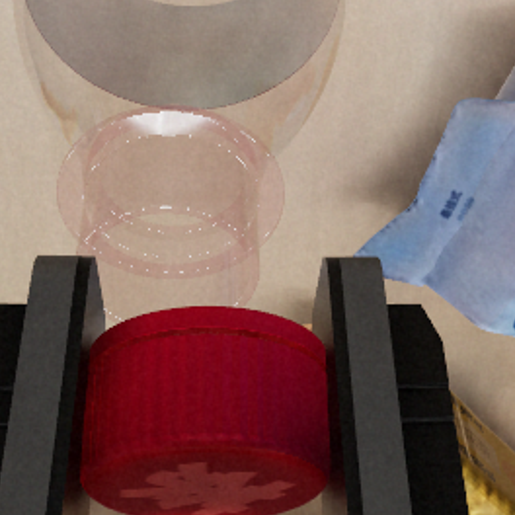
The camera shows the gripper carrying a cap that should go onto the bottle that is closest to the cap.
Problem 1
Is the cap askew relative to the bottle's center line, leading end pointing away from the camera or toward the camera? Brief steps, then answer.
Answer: Leading end at (208, 359)
10 mm back along its center line: (207, 438)
If it were straight, that would be at (208, 427)
The difference has a component of 13.1 px away from the camera
At about 5.1 px/mm, that's 13.1 / 5.1 = 2.6 mm
Its back end leans asin(2.6 / 10) = 15° that way, so its leading end points toward the camera
So: Toward
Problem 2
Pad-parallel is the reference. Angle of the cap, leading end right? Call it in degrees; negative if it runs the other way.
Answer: 0
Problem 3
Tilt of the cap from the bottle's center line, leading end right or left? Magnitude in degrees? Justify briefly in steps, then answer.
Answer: Leading end at (208, 359)
10 mm back along its center line: (207, 438)
If it were straight, that would be at (208, 427)
The difference has a component of 0.4 px left
At about 8.55 px/mm, that's 0.4 / 8.55 = 0.0 mm
Its back end leans asin(0.0 / 10) = 0° that way
So: 0°
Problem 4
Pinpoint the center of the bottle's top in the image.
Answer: (167, 274)
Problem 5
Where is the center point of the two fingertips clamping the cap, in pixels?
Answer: (209, 336)
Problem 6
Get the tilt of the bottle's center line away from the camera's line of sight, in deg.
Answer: 46
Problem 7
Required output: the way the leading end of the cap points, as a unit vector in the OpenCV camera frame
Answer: [-0.03, -0.82, 0.57]
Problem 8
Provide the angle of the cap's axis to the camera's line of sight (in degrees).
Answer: 66
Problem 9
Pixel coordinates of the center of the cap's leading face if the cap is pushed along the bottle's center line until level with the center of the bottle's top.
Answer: (208, 276)
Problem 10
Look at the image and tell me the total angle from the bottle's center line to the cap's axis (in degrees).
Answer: 15
